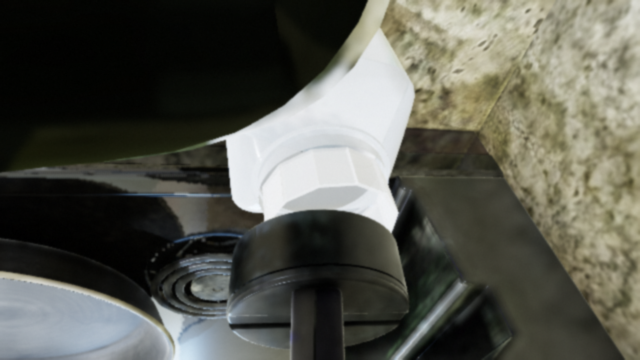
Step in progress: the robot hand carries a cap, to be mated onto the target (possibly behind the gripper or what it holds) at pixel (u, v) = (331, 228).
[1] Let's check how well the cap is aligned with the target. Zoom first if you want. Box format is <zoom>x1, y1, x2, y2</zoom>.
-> <zoom>190, 70, 480, 360</zoom>
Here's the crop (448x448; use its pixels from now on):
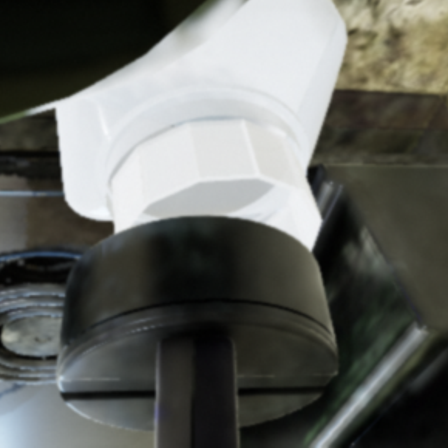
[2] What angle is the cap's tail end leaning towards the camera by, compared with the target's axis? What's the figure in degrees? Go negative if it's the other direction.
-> -1
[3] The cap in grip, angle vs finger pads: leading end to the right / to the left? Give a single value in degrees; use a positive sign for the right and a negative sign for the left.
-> -2
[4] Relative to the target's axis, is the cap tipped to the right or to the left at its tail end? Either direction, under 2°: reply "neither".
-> left
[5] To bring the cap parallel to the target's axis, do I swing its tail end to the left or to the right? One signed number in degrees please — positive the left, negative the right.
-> -5
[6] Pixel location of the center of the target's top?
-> [219, 244]
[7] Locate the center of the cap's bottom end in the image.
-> [193, 289]
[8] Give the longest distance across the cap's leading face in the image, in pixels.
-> 254
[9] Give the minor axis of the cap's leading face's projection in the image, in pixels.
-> 131
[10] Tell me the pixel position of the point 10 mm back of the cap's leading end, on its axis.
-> [196, 332]
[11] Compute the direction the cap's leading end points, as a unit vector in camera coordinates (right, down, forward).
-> [-0.06, -0.75, 0.66]
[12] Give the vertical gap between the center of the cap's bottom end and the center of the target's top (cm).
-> 1.10
